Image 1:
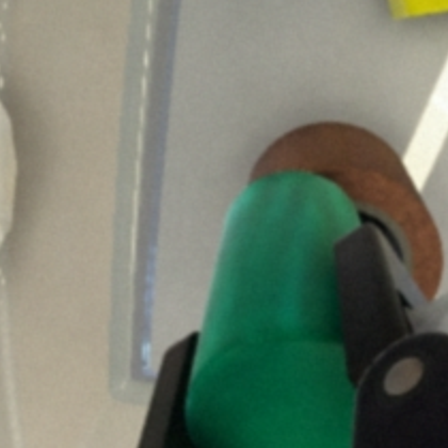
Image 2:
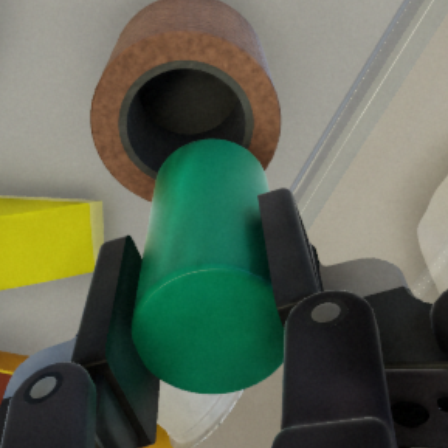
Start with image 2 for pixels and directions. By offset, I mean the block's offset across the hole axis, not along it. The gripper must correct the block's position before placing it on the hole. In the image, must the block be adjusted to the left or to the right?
To the left

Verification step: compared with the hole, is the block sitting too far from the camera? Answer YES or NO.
YES

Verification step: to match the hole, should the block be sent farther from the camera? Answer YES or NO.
NO

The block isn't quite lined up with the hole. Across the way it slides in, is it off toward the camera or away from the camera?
away
